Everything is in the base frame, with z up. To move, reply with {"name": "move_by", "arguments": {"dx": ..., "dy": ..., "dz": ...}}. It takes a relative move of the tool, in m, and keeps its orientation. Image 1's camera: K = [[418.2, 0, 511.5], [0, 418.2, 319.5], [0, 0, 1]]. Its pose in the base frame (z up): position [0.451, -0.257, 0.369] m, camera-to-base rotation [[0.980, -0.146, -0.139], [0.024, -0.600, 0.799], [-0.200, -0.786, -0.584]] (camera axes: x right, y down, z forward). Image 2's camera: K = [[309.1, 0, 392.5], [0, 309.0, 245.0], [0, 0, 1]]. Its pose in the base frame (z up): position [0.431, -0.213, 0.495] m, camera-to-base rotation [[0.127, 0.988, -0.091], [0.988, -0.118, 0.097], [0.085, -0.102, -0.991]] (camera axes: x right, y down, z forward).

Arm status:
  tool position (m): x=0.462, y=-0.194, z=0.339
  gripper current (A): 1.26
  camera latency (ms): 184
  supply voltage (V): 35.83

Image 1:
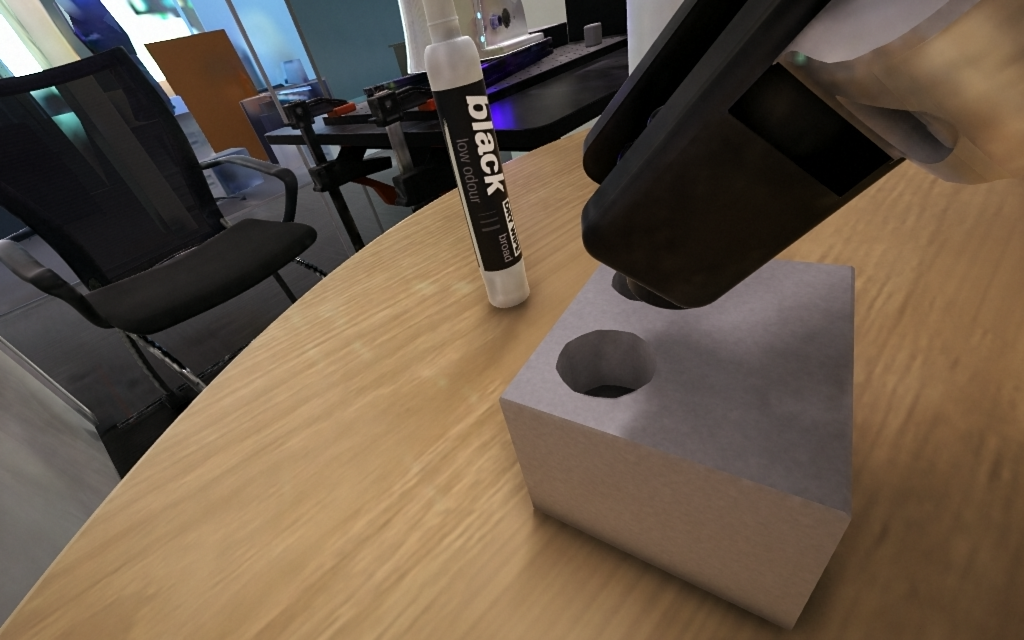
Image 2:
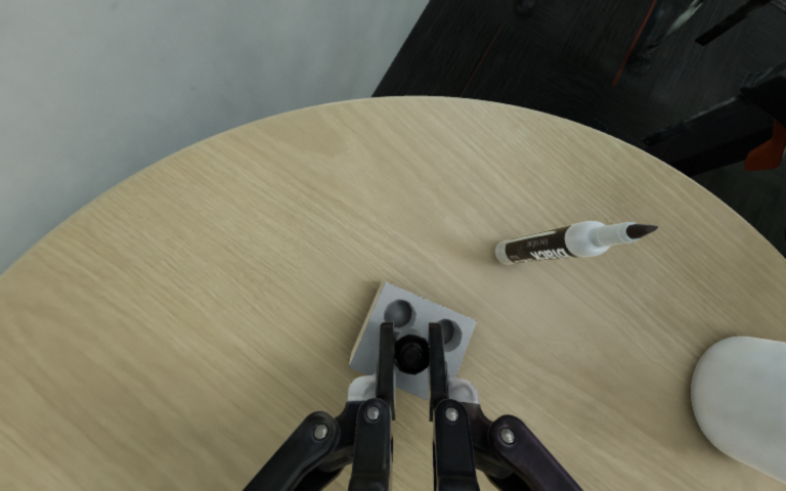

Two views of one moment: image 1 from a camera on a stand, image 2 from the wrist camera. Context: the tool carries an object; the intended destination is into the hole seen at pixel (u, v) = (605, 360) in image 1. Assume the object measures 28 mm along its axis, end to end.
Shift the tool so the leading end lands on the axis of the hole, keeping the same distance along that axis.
{"name": "move_by", "arguments": {"dx": -0.013, "dy": -0.003, "dz": 0.000}}

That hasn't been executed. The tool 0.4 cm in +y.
{"name": "move_by", "arguments": {"dx": 0.000, "dy": 0.004, "dz": 0.000}}
